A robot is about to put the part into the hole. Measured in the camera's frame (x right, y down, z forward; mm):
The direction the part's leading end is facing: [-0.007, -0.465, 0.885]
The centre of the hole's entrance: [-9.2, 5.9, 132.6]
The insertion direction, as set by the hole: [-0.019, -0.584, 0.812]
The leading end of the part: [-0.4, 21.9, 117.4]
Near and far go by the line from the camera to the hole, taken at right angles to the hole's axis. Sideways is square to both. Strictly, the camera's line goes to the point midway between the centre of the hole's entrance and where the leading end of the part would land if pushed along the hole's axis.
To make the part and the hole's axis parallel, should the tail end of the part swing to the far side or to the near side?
Far side
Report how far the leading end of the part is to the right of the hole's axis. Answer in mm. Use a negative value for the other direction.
8.5
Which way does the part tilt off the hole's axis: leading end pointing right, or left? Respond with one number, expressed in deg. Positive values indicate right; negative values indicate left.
1
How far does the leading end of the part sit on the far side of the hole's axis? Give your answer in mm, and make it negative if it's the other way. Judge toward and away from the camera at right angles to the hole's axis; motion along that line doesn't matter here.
3.9
